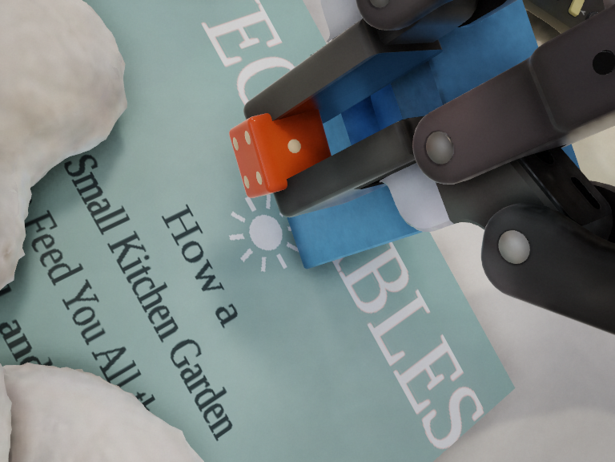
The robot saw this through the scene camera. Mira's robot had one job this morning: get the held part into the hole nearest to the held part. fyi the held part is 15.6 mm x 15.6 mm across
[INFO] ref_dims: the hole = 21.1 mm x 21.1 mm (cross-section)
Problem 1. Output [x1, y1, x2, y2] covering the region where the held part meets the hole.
[180, 0, 420, 240]
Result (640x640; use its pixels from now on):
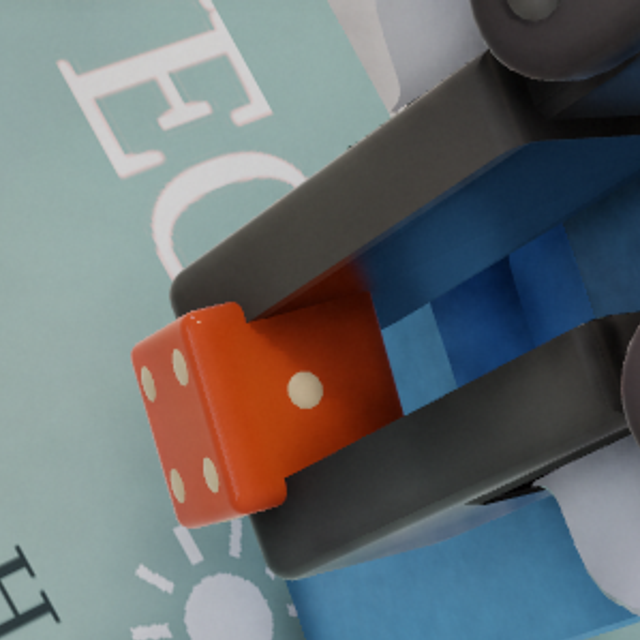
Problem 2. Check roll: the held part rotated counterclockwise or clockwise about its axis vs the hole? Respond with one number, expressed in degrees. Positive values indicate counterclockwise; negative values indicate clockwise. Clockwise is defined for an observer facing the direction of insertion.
-7.0
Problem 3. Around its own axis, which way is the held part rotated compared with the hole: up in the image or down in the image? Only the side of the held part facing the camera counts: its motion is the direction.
Down
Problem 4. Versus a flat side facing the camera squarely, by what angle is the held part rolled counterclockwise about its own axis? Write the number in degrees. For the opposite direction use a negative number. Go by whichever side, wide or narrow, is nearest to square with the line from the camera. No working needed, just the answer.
2.7
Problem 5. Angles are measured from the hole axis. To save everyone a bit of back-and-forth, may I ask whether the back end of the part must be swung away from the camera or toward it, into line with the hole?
Toward
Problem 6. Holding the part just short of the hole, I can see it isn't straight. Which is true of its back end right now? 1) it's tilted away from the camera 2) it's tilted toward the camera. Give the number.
1
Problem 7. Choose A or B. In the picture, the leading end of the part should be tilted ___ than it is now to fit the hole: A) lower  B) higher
A
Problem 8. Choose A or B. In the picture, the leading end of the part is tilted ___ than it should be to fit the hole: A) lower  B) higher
B
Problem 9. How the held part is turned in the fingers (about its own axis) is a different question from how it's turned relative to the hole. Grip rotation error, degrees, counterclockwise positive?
-8.7°
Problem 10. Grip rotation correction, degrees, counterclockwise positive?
+8.7°
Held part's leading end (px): (359,381)
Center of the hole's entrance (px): (517,340)
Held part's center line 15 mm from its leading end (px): (184,427)
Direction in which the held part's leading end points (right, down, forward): [0.89, -0.28, 0.37]
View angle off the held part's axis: 65.8 deg
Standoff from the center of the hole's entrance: 0.0157 m
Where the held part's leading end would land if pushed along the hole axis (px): (518,344)
